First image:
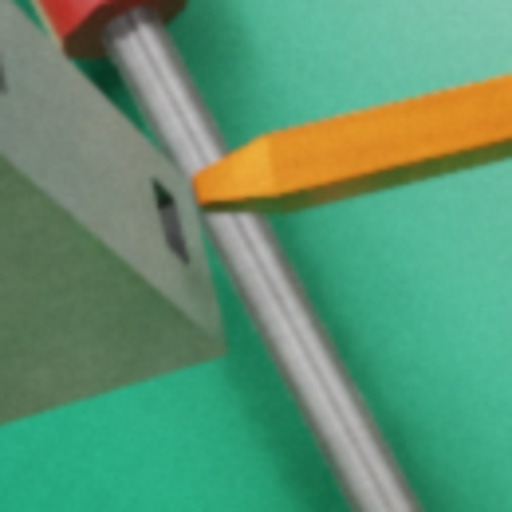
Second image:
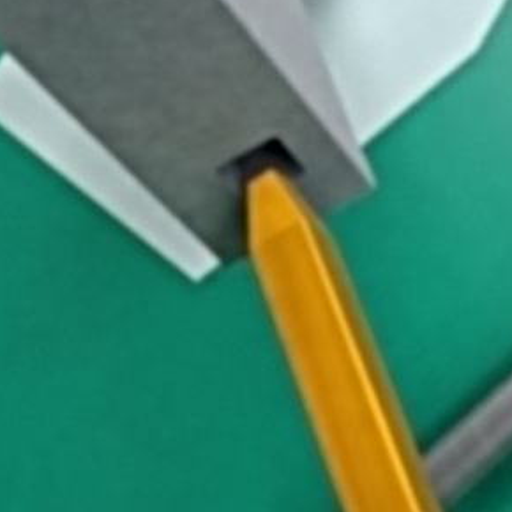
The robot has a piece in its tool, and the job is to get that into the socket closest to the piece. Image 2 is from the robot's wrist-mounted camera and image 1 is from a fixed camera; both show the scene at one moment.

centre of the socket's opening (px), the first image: (170, 222)
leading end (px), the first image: (195, 194)
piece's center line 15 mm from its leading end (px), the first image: (393, 145)
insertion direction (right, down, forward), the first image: [-0.95, 0.29, 0.15]
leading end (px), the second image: (266, 180)
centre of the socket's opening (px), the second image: (260, 170)
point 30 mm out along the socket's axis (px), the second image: (372, 492)
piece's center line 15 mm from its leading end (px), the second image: (329, 345)
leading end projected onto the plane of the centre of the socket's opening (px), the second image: (257, 154)
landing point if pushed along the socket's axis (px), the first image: (161, 205)
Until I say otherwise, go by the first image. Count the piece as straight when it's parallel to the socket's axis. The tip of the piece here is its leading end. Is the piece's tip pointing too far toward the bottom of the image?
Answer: No
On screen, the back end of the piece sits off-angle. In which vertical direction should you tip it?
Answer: Up
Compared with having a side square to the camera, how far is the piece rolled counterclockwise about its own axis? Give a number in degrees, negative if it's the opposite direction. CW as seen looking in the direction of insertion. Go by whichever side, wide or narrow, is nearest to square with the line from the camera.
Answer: -16
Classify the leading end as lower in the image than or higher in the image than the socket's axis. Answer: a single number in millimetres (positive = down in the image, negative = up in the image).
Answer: -1.4
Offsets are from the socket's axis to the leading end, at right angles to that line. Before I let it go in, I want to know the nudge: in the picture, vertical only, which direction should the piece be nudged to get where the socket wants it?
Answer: Down
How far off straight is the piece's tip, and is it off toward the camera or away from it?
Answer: 8°, toward the camera
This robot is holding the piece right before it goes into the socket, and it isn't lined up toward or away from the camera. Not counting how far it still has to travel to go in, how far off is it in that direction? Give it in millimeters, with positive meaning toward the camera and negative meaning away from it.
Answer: +1.5 mm
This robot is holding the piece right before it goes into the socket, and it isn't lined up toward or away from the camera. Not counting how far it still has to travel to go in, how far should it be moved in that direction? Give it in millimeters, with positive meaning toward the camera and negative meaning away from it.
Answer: -1.5 mm
